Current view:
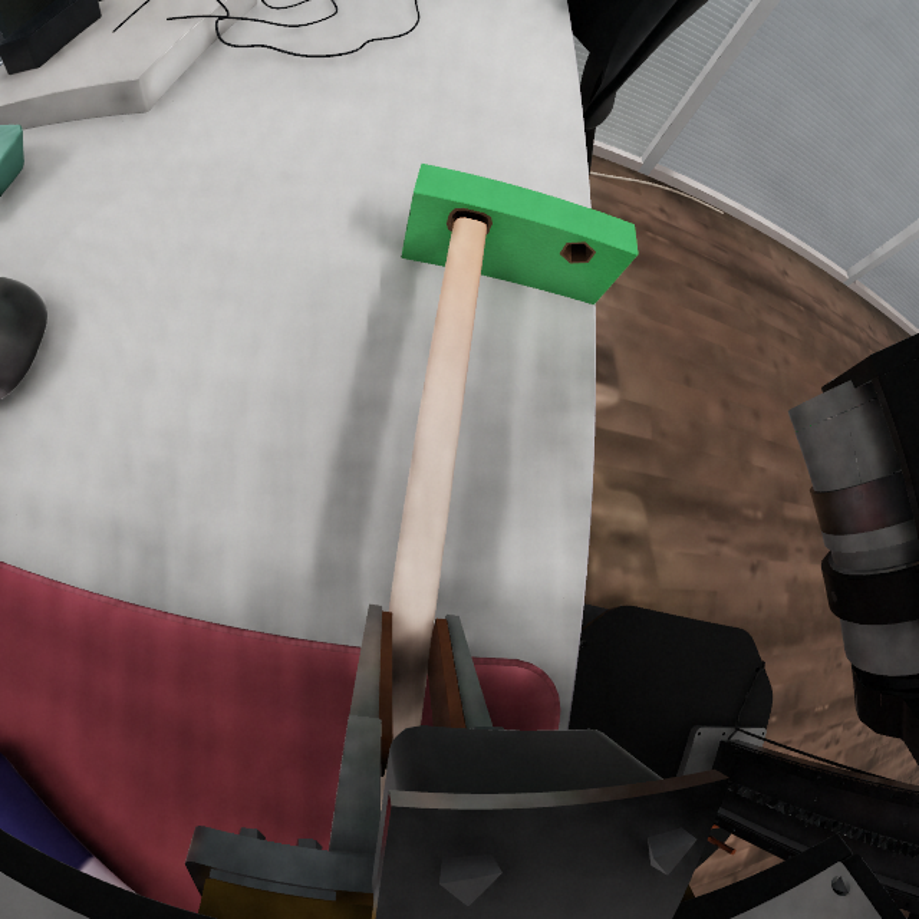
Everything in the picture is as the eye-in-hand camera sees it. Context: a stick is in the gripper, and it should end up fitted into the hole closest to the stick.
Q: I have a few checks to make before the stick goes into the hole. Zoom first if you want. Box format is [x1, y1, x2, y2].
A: [410, 180, 560, 330]
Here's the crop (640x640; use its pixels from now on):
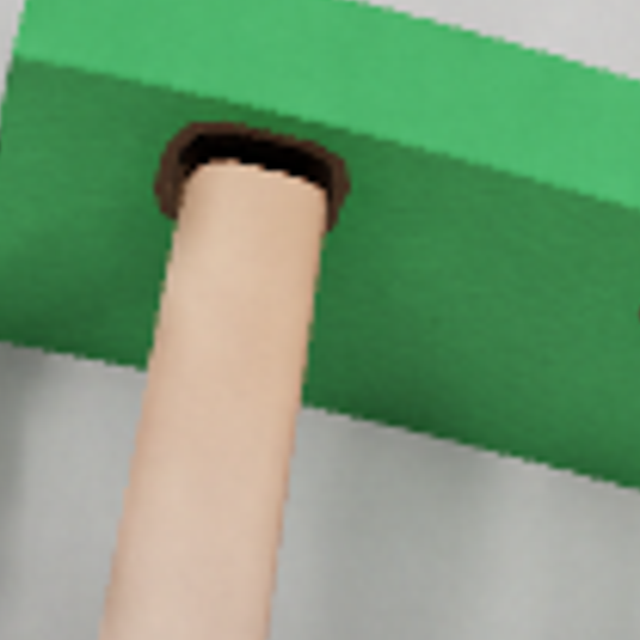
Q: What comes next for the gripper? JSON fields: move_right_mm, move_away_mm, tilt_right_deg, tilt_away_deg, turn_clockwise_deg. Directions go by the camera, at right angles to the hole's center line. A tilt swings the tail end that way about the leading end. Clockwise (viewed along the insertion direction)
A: {"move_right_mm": -0.5, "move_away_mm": 2.8, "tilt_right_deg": 1, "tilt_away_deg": 1, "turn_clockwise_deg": 0}
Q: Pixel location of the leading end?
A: (252, 210)
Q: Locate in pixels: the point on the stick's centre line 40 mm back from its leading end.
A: (198, 535)
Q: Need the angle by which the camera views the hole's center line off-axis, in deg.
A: 46°
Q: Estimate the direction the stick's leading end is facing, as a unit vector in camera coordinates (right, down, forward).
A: [0.12, -0.95, 0.29]
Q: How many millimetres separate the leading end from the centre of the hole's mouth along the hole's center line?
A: 6.0 mm
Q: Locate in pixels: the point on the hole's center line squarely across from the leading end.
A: (244, 228)
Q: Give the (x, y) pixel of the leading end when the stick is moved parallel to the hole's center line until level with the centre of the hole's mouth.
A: (258, 167)
